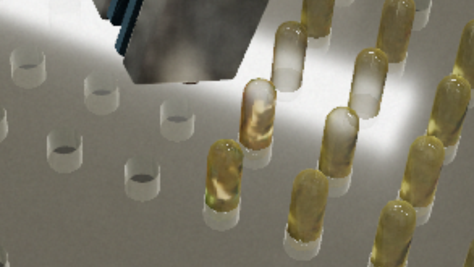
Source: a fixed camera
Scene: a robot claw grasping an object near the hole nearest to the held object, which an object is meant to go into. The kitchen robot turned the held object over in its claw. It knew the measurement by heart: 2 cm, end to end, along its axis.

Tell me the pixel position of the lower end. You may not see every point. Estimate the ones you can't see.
[187, 80]

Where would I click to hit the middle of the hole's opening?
[177, 109]

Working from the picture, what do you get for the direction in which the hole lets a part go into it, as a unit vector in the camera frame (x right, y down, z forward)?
[-0.04, 0.61, 0.79]

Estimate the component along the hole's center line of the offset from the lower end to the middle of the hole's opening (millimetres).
8 mm

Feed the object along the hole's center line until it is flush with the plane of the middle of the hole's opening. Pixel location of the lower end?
[185, 109]
